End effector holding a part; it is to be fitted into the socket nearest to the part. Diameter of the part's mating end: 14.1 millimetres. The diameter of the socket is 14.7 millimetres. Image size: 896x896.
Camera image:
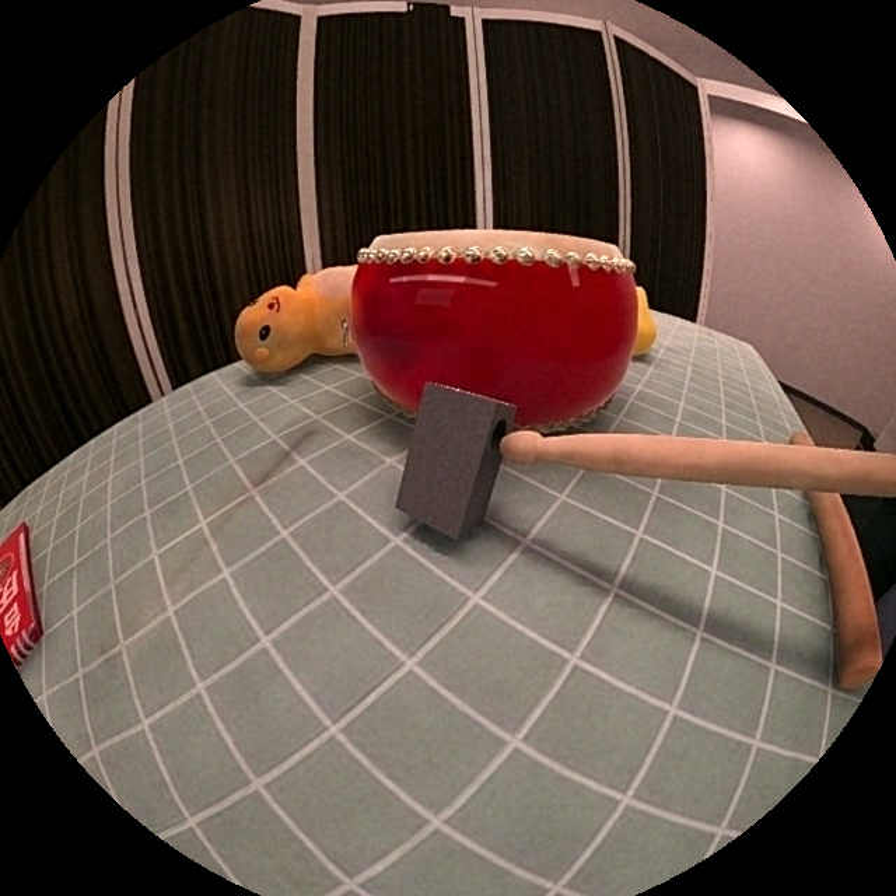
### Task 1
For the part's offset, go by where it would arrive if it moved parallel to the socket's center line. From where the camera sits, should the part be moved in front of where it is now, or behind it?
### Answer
in front

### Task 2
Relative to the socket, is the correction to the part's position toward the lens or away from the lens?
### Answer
Toward the lens

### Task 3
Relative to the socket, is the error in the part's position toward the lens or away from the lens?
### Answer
Away from the lens

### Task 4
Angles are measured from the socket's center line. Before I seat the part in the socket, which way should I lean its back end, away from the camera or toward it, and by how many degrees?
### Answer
Away from the camera, by 9 degrees.

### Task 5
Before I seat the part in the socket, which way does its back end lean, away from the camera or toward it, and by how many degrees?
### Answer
Toward the camera, by 9 degrees.

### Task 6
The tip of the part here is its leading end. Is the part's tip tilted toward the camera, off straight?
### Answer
No.

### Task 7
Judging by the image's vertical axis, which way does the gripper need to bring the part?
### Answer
Up

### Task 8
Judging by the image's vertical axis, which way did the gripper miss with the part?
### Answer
Down

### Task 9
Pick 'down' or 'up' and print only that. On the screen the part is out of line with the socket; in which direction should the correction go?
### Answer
up

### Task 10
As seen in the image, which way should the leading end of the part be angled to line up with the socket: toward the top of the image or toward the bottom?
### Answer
top

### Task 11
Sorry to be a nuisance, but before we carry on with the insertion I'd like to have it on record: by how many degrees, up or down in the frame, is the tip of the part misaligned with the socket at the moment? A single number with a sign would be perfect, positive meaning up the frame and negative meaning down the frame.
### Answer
-14°
